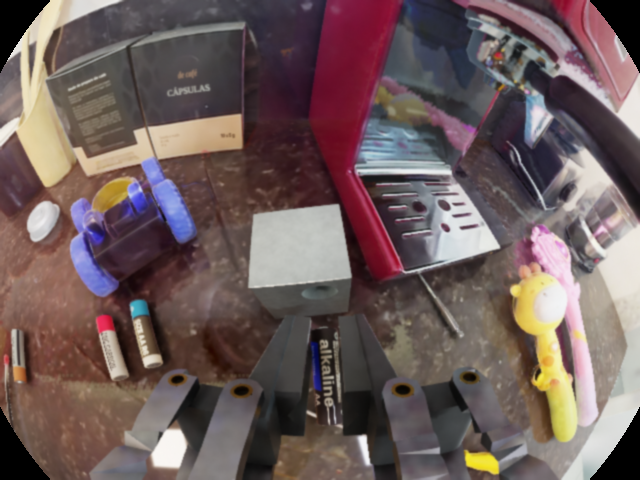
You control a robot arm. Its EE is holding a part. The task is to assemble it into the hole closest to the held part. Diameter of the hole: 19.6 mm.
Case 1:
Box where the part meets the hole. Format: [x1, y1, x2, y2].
[220, 210, 430, 420]
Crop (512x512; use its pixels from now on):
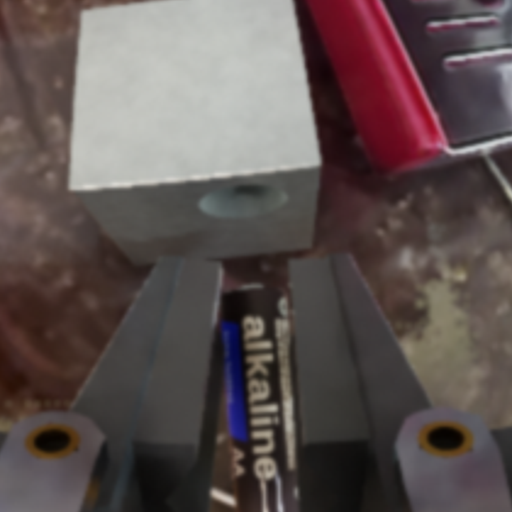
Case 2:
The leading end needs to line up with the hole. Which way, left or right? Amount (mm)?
0 mm
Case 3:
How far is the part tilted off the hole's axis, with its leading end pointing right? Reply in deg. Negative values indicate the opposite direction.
+1
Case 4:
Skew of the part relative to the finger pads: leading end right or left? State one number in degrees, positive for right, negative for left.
-4
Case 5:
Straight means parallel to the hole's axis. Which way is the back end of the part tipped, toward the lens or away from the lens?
Away from the lens
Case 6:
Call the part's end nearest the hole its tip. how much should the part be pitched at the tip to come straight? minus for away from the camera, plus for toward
-4°
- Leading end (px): (252, 286)
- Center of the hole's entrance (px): (242, 202)
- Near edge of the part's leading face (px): (251, 281)
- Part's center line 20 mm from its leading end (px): (259, 379)
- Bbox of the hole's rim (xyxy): [199, 184, 286, 217]
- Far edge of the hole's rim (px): (244, 217)
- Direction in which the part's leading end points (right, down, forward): [-0.08, -0.87, 0.49]
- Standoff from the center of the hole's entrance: 20 mm
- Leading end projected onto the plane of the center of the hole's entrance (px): (243, 201)
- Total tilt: 4 degrees
